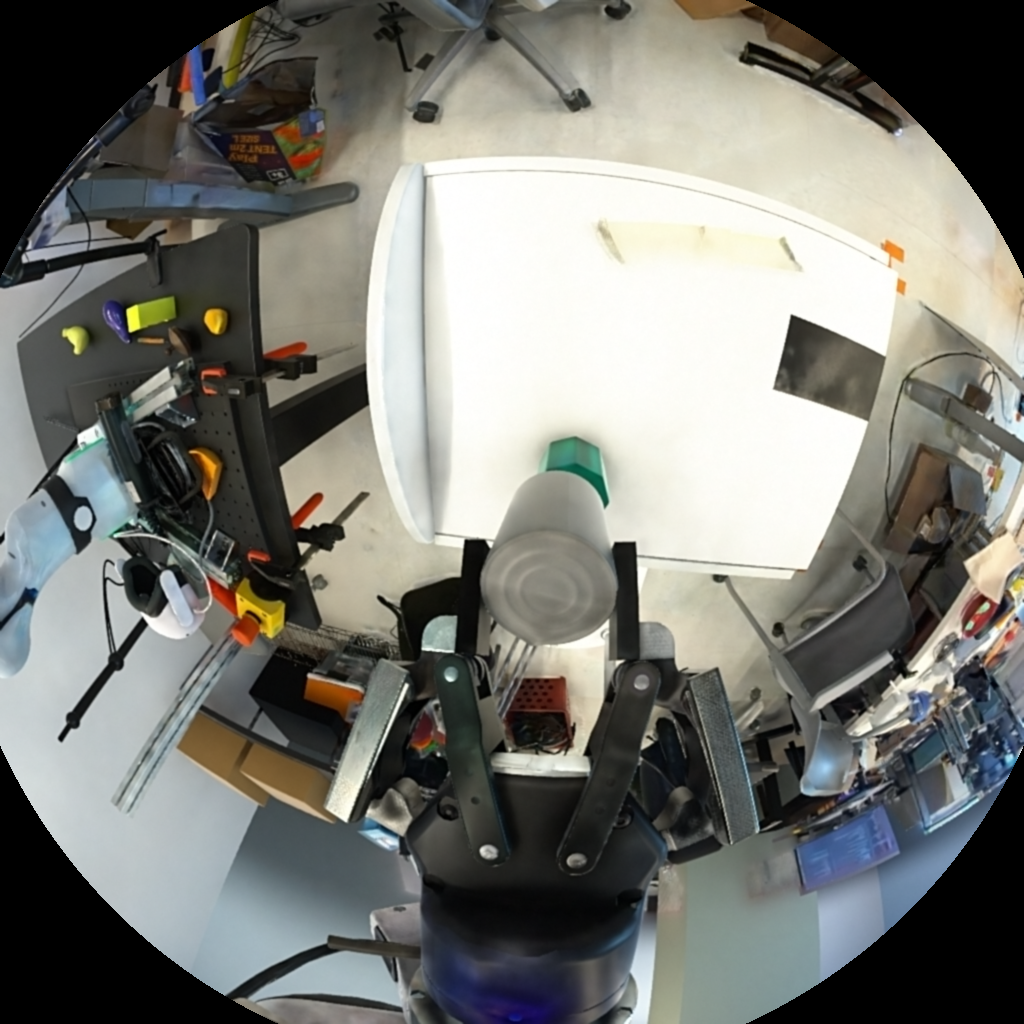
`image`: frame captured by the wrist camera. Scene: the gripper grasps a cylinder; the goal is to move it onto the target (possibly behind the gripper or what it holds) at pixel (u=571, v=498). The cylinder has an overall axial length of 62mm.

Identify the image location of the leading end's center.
(556, 515)

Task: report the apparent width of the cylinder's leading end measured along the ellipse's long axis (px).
95

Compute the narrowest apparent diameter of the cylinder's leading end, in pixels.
87

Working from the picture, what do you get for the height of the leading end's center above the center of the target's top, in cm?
3.09

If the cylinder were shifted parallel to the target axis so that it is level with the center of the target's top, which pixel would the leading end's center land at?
(559, 484)

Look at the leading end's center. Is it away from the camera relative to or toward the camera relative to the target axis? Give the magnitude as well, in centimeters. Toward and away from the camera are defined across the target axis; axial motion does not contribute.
0.83 cm toward

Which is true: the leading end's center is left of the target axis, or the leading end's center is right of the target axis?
Left

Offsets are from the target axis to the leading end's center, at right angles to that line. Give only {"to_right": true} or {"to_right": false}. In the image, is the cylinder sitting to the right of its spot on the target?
{"to_right": false}

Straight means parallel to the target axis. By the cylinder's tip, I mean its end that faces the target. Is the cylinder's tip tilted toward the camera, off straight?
No.

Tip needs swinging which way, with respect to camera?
Toward the camera.

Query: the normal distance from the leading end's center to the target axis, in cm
1.06
